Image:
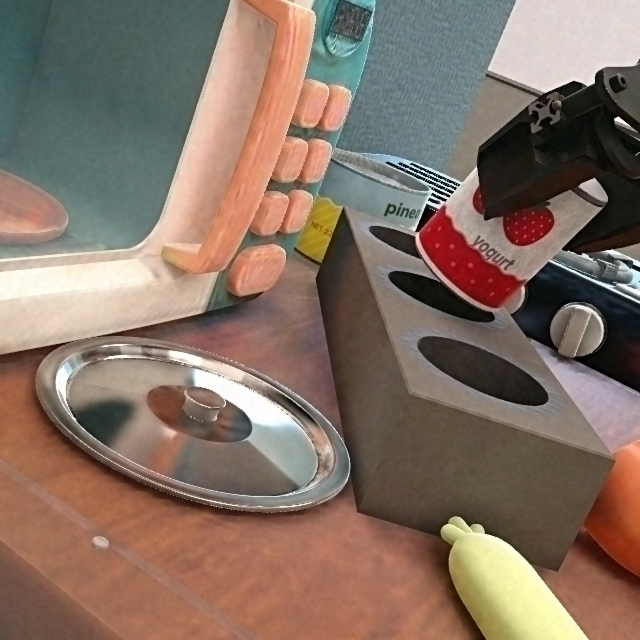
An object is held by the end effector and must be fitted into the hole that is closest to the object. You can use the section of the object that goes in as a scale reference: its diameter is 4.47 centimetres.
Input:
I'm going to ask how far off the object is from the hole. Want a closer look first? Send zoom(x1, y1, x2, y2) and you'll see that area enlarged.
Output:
zoom(350, 140, 550, 340)
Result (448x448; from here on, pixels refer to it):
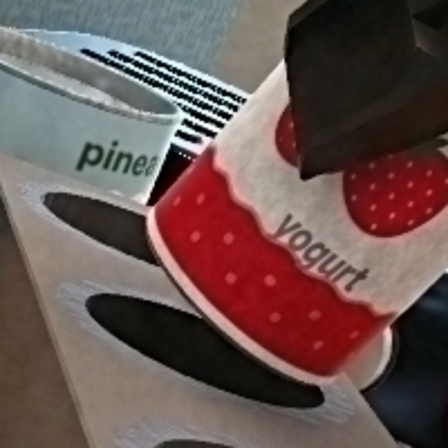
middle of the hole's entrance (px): (204, 349)
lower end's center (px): (239, 297)
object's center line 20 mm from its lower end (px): (315, 217)
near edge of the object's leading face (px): (217, 334)
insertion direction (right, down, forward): [-0.35, 0.89, 0.30]
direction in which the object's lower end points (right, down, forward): [-0.59, 0.67, 0.44]
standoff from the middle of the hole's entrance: 11.0 mm
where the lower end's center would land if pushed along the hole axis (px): (215, 353)

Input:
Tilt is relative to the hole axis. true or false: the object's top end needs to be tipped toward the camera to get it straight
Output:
false

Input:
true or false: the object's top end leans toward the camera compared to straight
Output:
true

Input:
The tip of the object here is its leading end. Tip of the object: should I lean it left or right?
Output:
Right.

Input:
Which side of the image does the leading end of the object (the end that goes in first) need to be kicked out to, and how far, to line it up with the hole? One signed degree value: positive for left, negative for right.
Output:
-18.9°

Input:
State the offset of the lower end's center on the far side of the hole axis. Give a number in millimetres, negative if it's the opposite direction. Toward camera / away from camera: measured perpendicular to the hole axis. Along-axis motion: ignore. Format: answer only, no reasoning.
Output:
0.5
